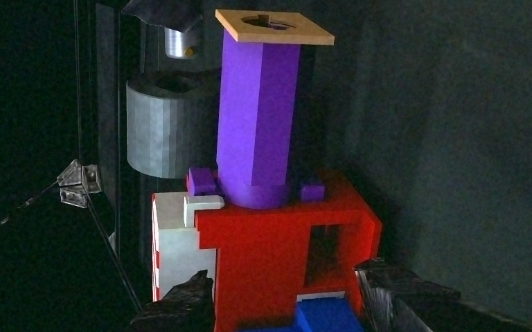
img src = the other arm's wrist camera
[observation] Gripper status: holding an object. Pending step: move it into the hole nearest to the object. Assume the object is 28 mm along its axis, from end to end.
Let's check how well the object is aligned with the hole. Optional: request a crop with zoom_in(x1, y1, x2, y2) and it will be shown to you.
zoom_in(150, 10, 250, 110)
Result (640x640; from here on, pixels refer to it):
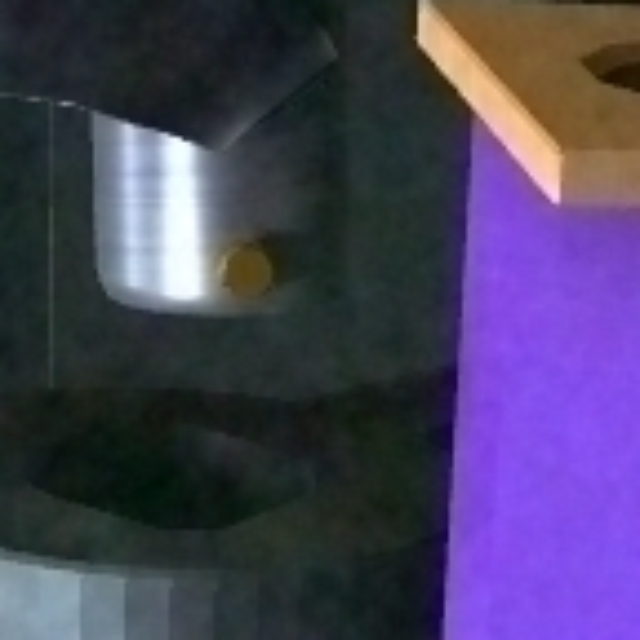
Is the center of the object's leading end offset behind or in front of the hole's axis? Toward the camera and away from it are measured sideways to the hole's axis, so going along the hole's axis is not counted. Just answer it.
Behind
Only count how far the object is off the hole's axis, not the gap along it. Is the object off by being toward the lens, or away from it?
Away from the lens, 18 mm.
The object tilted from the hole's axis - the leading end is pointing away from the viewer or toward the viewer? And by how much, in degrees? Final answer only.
Toward, 4°
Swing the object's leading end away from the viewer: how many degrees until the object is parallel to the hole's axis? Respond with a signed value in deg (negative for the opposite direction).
4
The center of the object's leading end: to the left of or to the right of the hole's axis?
Right
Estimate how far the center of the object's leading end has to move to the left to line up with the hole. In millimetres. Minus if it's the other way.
4
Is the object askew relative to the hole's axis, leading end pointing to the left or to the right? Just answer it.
Right
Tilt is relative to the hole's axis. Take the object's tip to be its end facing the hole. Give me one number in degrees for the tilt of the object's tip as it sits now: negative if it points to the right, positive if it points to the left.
-3°
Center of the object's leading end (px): [224, 295]
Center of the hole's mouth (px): [168, 472]
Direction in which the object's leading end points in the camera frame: [-0.03, 0.93, 0.36]
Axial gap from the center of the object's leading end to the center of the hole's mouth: 9 mm
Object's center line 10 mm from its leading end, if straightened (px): [228, 167]
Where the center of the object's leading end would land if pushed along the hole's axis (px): [221, 408]
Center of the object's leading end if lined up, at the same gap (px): [171, 353]
